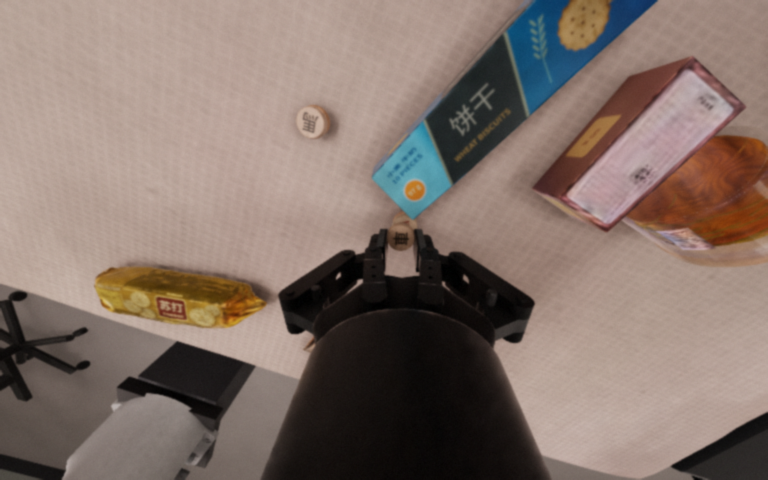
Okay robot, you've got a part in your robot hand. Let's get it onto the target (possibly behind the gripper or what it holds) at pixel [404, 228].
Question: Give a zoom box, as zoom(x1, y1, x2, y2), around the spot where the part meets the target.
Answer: zoom(350, 180, 450, 280)
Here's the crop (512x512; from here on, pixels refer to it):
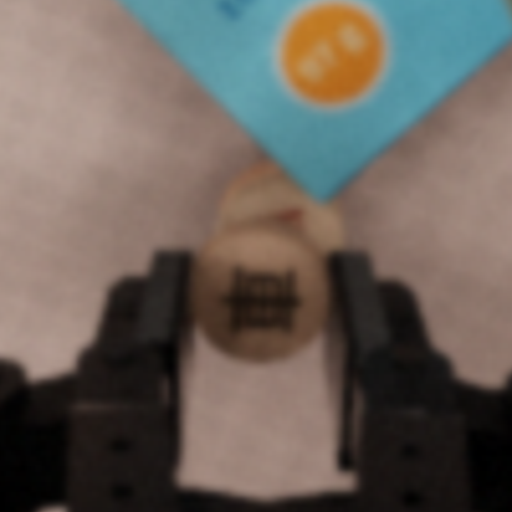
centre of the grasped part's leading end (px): x=259, y=279
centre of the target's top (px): x=280, y=248
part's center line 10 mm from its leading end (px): x=260, y=299
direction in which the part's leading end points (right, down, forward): [0.06, -0.37, 0.93]

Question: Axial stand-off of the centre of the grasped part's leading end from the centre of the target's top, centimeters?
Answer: Hard to tell at this size: about 0.10 to 2.40 cm. A closer look would help.
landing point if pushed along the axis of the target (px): x=260, y=246

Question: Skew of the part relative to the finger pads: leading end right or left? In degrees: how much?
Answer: 0°

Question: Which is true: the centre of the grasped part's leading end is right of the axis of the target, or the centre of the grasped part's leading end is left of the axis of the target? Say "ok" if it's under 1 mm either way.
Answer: left

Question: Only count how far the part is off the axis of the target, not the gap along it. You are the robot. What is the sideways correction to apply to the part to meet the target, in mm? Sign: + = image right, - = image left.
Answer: +3.8 mm

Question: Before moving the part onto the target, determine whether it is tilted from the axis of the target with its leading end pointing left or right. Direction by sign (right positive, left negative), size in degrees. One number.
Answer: -1

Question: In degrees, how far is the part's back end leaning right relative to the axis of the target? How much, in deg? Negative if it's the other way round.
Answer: 1
